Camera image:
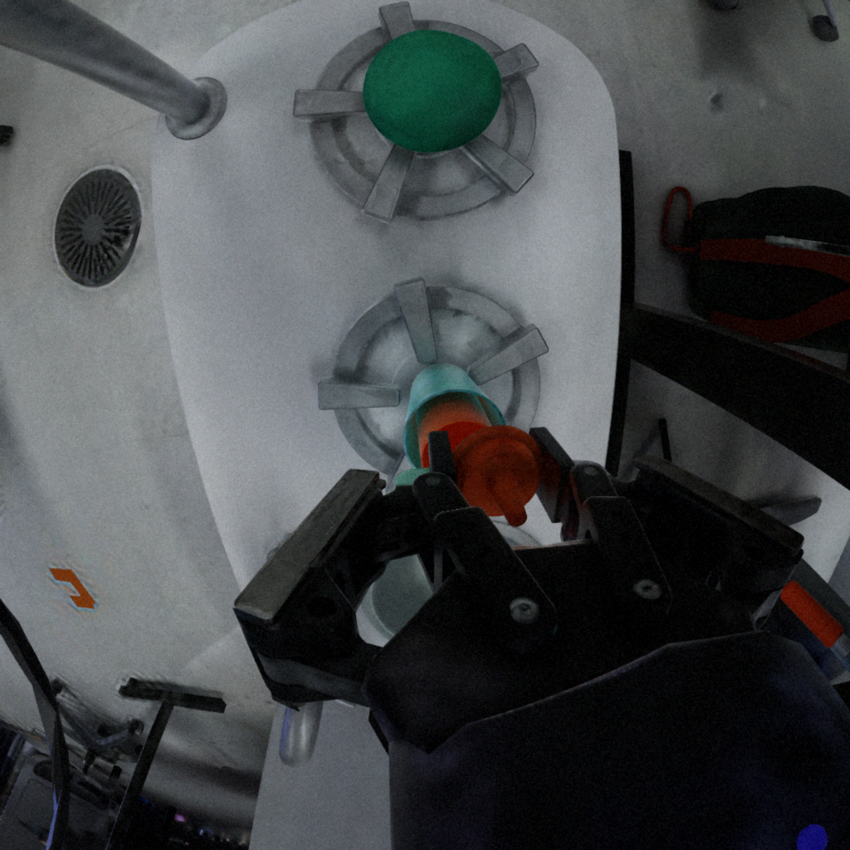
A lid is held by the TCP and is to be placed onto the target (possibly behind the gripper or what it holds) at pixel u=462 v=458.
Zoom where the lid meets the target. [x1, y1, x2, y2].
[400, 340, 640, 580]
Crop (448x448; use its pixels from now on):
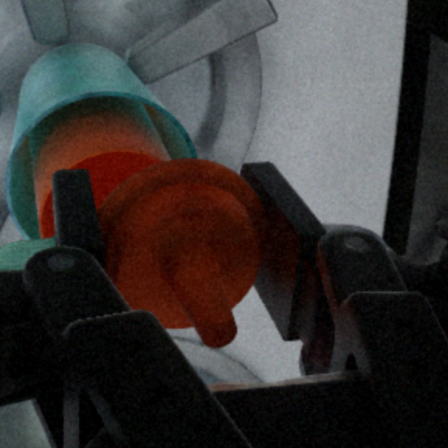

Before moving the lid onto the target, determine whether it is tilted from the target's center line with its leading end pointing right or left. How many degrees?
Left, 2°

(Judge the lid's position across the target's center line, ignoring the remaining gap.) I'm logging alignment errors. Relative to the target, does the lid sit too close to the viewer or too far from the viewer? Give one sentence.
It sits too close to the viewer.

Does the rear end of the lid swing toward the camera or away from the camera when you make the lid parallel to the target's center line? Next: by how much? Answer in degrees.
Toward, 5°

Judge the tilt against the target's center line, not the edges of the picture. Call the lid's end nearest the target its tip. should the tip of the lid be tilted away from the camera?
yes

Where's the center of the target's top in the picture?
(115,220)

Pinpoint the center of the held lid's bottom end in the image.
(176,239)

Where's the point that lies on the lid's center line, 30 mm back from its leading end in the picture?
(220,335)

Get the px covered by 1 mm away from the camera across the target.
3.9

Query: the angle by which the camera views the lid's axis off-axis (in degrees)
36°

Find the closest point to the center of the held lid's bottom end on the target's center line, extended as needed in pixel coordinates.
(132,282)

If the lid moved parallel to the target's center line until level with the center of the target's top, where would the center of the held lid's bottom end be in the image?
(153,182)

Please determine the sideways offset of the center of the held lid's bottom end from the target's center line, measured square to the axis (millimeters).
12.4 mm
